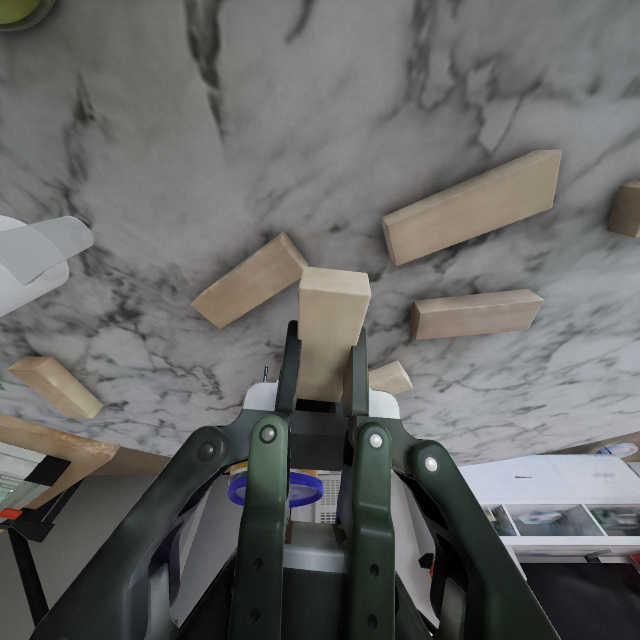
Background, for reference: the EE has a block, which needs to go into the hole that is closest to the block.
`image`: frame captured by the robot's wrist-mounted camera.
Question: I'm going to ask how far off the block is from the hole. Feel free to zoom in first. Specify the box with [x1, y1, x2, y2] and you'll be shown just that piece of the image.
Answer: [160, 230, 390, 460]
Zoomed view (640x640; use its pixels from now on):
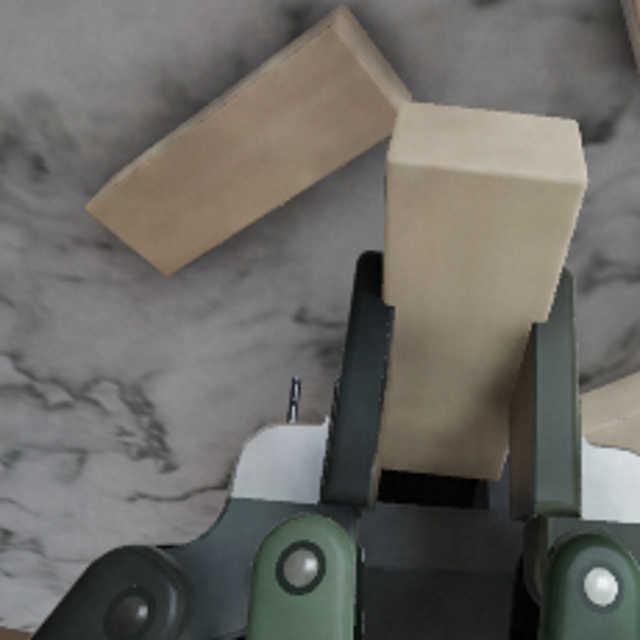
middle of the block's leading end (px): x=441, y=443
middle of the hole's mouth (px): x=428, y=471
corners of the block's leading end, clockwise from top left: x=388, y=407, x=499, y=419, x=499, y=482, x=378, y=470
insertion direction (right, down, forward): [-0.11, 0.80, 0.60]
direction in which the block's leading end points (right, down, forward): [-0.08, 0.74, 0.67]
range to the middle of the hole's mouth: 14.0 cm
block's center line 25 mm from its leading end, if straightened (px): x=455, y=362
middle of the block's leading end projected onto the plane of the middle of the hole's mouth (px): x=438, y=462

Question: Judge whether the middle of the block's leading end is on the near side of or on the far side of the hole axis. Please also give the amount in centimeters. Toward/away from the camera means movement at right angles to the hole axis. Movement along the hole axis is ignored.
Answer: 0.28 cm to the far side

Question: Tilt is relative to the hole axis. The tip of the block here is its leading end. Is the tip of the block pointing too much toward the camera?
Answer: No

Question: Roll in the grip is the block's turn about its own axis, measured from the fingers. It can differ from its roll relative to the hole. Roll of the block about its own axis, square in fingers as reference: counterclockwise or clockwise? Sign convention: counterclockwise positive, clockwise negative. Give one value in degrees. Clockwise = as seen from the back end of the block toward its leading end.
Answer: -2
